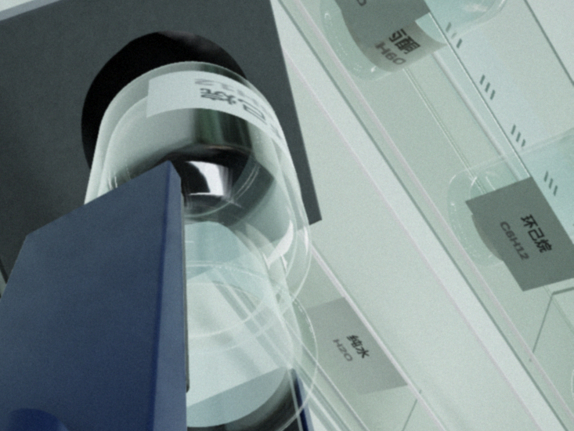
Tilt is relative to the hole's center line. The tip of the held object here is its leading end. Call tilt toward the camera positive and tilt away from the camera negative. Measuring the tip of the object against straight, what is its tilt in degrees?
-16°

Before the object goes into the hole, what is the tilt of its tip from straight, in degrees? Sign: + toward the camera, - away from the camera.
-16°

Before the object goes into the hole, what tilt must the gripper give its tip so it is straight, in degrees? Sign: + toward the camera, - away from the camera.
+16°

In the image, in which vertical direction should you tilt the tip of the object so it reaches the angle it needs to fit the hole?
Down

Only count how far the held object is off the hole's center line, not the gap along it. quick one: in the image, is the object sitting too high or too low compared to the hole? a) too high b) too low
b

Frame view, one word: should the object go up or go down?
up

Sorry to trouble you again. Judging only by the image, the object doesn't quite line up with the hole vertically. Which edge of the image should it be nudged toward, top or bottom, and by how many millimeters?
Top, 3.2 mm

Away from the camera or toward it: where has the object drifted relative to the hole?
Away from it

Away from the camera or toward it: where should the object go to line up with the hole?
Toward it
